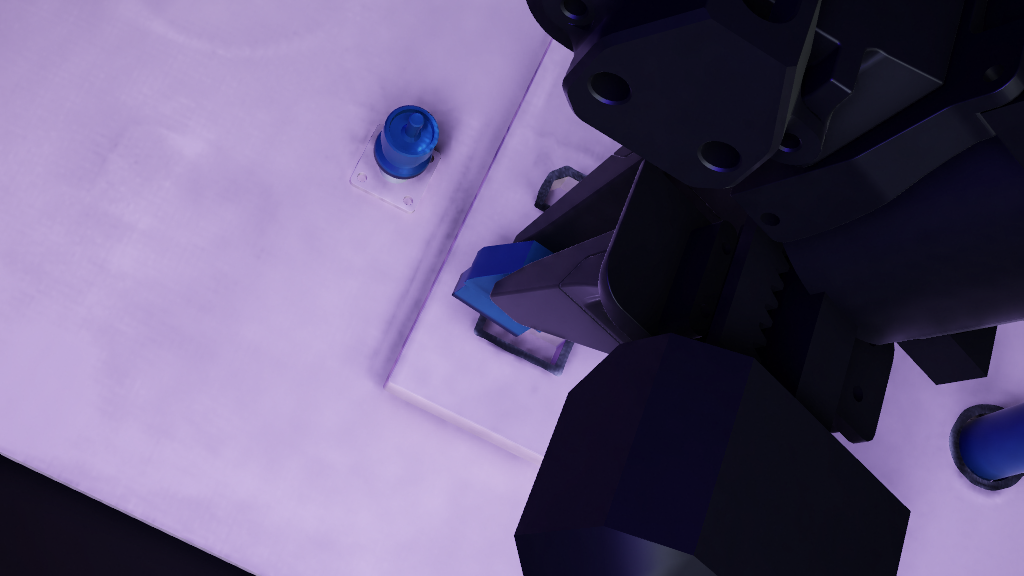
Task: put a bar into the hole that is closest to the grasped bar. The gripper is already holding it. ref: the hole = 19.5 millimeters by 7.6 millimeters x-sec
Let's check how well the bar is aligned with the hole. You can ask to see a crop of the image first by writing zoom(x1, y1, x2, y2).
zoom(280, 200, 610, 530)
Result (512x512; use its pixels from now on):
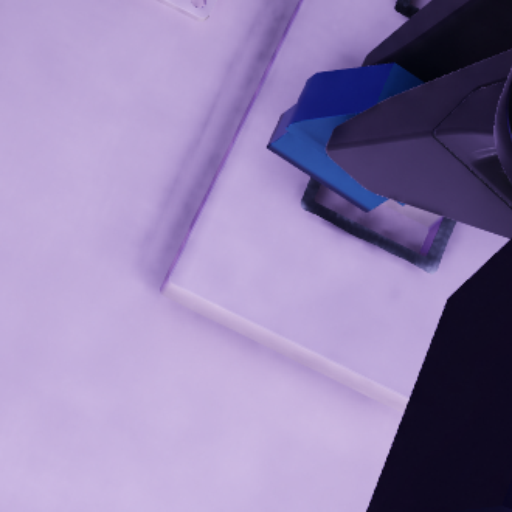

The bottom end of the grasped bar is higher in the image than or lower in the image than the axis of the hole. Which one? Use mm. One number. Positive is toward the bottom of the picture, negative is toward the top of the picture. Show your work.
Leading end at (324, 163), hole at (379, 207)
Gap along the axis ≈ 7.6 mm
Pushed straight in, it lands at (313, 176)
Its miss has a component of 28.2 px toward the top of the picture
Scale that way ≈ 6.39 px/mm
Offset = 28.2 / 6.39 = 4.4 mm
Final answer: -4.4

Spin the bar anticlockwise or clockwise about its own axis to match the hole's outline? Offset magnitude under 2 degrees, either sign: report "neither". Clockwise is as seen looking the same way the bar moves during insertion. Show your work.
Across its leading end, its midline runs from (273, 130) to (374, 196)
Matched to the hole, that would run from (273, 131) to (374, 195)
So it's rolled about 1° clockwise
Final answer: neither

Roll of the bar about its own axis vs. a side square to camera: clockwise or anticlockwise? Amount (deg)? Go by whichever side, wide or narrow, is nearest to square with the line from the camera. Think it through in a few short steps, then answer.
Across its leading end, its midline runs from (273, 130) to (374, 196)
Square to the camera, that would run from (289, 112) to (359, 215)
So it's rolled about 27° anticlockwise
Final answer: 27 degrees anticlockwise

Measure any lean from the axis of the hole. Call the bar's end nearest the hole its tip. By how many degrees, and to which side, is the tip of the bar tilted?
16° to the left

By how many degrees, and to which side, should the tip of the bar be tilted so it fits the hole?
16° to the right

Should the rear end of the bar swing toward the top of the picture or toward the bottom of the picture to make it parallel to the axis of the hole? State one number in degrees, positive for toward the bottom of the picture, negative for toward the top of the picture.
6

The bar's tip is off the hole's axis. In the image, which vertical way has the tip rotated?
Down

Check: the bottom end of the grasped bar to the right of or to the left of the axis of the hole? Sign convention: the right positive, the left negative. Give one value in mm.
-10.3

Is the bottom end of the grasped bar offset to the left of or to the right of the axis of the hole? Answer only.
Left

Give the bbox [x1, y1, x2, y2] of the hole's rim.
[312, 157, 445, 258]

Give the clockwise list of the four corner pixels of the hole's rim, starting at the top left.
(332, 157), (445, 214), (426, 258), (312, 201)

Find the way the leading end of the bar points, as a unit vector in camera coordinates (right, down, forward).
[-0.49, 0.33, 0.81]
